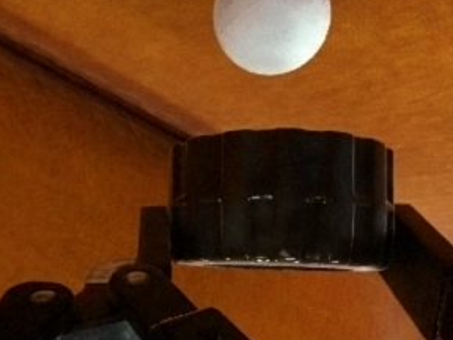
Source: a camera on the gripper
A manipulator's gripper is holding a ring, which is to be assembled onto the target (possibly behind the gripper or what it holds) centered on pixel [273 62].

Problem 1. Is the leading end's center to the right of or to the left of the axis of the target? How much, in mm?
Left, 0.6 mm

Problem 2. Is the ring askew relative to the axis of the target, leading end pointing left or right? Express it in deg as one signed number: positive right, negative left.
4

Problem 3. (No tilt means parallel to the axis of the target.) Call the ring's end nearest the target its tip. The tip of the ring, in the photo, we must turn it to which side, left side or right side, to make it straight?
left

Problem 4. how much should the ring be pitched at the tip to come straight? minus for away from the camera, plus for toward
-15°

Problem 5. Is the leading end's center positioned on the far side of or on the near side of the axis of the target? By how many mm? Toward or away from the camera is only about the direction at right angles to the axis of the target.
Near side, 2.7 mm

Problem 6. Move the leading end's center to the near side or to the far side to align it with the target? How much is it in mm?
Far side, 2.7 mm
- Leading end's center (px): [277, 154]
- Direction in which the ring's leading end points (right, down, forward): [0.04, -0.98, 0.17]
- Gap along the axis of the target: 33.6 mm
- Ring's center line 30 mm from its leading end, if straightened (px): [283, 256]
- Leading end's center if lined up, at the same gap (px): [279, 158]
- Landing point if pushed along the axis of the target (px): [271, 57]
